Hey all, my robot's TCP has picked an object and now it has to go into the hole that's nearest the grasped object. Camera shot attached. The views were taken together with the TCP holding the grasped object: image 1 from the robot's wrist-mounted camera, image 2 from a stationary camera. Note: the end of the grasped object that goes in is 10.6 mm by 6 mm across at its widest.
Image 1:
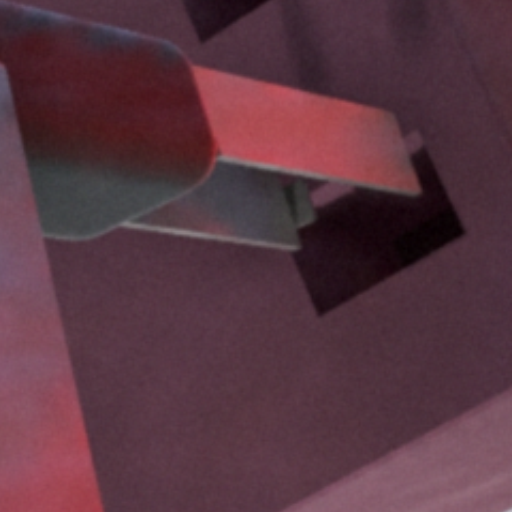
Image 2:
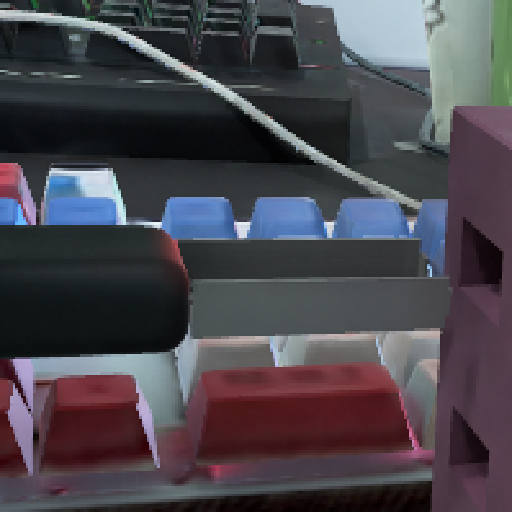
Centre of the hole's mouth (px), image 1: (367, 224)
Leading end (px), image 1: (346, 182)
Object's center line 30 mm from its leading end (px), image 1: (107, 138)
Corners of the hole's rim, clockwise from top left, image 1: (274, 215), (416, 128), (466, 233), (318, 318)
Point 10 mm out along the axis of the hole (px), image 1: (296, 208)
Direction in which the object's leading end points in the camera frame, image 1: [0.63, 0.20, 0.75]
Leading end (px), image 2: (436, 282)
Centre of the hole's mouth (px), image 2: (480, 270)
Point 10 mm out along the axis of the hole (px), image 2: (390, 274)
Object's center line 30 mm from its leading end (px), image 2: (146, 288)
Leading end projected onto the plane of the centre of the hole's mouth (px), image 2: (473, 281)
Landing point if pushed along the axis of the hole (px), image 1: (376, 189)
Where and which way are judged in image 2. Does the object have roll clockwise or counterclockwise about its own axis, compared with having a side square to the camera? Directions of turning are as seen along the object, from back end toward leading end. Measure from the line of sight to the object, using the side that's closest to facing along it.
Clockwise
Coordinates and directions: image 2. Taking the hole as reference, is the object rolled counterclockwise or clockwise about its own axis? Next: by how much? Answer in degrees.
Clockwise, 6.0 degrees
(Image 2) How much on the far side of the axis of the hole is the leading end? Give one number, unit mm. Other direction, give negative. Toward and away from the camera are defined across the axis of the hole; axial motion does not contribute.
2.2
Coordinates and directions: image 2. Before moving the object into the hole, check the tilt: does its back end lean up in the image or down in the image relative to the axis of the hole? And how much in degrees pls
Up, 1.5 degrees
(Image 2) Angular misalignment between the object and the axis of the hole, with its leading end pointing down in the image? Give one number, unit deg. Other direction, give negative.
1.5
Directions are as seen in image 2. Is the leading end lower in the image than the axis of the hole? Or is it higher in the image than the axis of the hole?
Lower
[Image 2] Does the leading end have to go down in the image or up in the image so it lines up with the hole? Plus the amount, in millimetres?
Up, 1.1 mm
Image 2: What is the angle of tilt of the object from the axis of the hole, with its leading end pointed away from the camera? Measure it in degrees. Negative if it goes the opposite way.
0.9
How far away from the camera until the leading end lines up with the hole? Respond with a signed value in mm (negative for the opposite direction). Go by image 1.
0.2
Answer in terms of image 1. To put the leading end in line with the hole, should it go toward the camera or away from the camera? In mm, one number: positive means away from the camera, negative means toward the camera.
0.2
